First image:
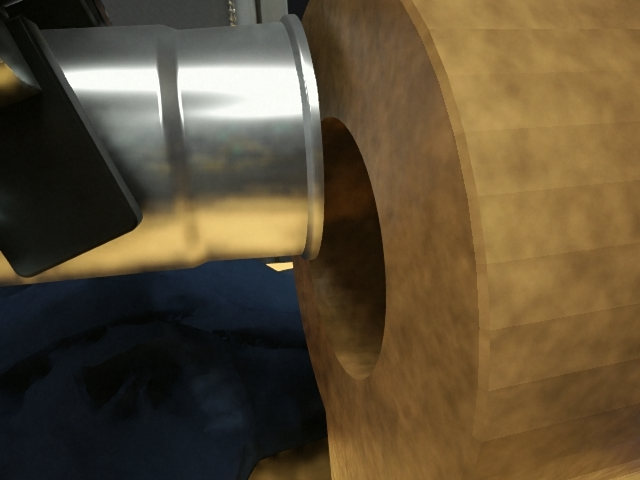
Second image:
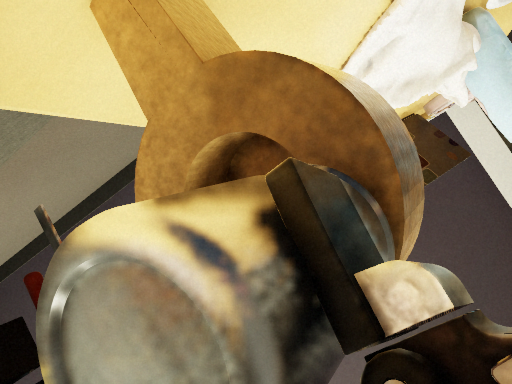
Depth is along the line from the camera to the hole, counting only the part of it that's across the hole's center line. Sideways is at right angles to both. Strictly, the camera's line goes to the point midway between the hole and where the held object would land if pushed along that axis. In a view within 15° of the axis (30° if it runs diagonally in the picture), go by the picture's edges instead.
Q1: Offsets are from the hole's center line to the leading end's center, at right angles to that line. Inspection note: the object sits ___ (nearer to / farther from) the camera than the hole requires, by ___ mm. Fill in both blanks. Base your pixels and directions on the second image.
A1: Nearer to, 17.6 mm

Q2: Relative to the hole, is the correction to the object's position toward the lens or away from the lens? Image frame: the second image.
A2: Away from the lens

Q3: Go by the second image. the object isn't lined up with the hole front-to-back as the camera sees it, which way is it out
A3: forward, toward the camera

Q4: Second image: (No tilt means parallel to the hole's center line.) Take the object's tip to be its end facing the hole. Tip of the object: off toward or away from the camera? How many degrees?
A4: Away, 4°

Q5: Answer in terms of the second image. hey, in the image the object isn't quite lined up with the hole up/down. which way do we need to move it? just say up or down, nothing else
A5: up

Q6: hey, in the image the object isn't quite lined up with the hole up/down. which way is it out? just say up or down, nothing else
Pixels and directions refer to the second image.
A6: down

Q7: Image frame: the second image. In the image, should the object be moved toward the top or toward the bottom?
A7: Top
